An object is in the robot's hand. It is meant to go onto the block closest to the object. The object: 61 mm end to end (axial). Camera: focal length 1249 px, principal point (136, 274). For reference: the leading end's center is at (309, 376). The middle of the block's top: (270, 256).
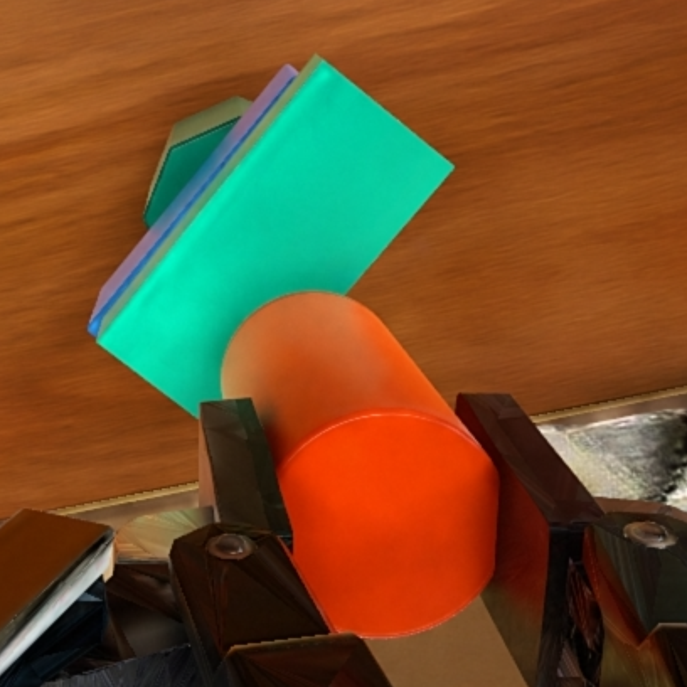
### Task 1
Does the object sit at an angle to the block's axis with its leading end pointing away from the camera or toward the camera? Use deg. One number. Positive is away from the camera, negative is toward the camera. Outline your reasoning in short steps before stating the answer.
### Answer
If it were straight, the object would be seen about 19° from end-on
It's seen about 19° from end-on
Its tail end leans 19 - 19 = 0°
So: 0
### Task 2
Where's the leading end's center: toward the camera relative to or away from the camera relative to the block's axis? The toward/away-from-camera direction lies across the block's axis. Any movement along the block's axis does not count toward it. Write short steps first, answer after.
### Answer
Leading end at (309, 376), block at (270, 256)
Gap along the axis ≈ 5.9 mm
Pushed straight on, it lands at (306, 365)
Its miss has a component of 114.5 px away from the camera
Scale that way ≈ 5.71 px/mm
Offset = 114.5 / 5.71 = 20.1 mm
So: Away
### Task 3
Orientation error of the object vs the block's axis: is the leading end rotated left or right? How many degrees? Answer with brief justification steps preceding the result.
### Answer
Leading end at (309, 376)
50 mm back along its center line: (365, 494)
If it were straight, that would be at (343, 499)
The difference has a component of 22.8 px right
At about 7.94 px/mm, that's 22.8 / 7.94 = 2.9 mm
Its tail end leans asin(2.9 / 50) = 3° that way, so its leading end points left
So: Left, 3 degrees
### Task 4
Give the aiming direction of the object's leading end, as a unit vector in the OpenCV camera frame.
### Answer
[-0.01, -0.22, 0.98]
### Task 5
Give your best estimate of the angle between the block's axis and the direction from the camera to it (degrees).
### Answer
13 degrees
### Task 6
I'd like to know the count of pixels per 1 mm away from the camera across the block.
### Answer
5.8
